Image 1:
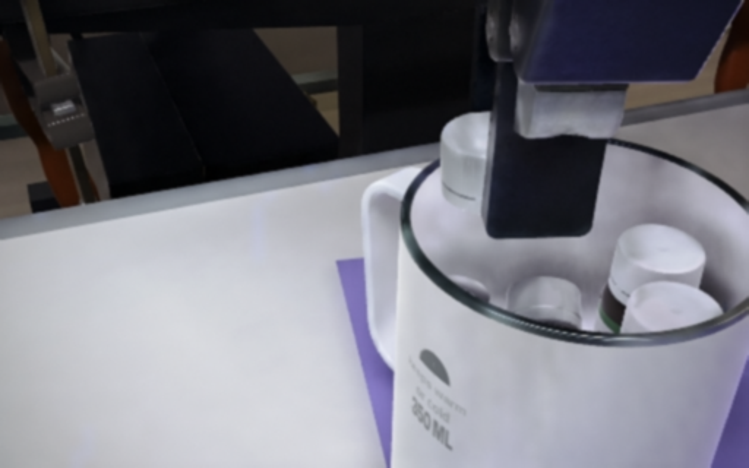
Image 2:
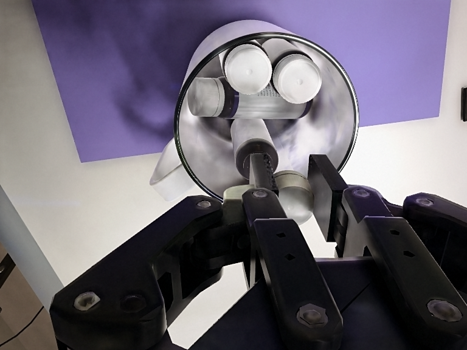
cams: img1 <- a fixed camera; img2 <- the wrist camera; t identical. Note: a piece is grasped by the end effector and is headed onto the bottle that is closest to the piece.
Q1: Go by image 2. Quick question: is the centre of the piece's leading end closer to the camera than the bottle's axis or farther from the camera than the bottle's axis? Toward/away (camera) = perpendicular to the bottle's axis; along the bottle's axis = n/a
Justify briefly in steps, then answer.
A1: Image 2: leading end at (285, 190), bottle at (259, 168)
Image 1: leading end at (491, 188), bottle at (456, 295)
Let g be the gap along the axis, d the offset away from image 2's camera, and s the offset to the right in image 2
s ≈ 8.9 mm
In image 2 it looks 12.9 mm out along the axis: 0.41 g + 0.91 d - 0.05 s = 12.9
In image 1 it looks 23.3 mm out along the axis: 0.78 g - 0.31 d - 0.54 s = 23.3
Solving: g = 35.5 mm, d = -1.3 mm
So: closer
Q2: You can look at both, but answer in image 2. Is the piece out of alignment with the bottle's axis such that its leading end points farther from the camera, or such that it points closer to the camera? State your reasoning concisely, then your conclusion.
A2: If it were straight, the piece would be seen about 29° from end-on
It's seen about 33° from end-on
Its tail end leans 33 - 29 = 4° farther from the camera, so its leading end points closer to the camera
So: closer
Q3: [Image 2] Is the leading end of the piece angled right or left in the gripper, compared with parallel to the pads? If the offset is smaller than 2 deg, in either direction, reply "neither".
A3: neither
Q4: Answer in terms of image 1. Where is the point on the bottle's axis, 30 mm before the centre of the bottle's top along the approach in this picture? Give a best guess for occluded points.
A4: (465, 190)
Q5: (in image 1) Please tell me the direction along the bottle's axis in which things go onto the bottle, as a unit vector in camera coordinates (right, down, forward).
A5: [-0.02, 0.82, 0.57]
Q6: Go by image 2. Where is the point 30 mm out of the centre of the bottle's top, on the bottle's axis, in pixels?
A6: (266, 194)
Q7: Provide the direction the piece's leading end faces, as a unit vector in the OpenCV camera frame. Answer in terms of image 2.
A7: [-0.04, -0.48, 0.87]
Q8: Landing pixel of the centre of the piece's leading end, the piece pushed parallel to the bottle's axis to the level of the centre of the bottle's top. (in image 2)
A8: (274, 161)
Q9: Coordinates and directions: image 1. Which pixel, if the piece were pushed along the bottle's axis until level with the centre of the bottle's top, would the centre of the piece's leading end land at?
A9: (478, 316)
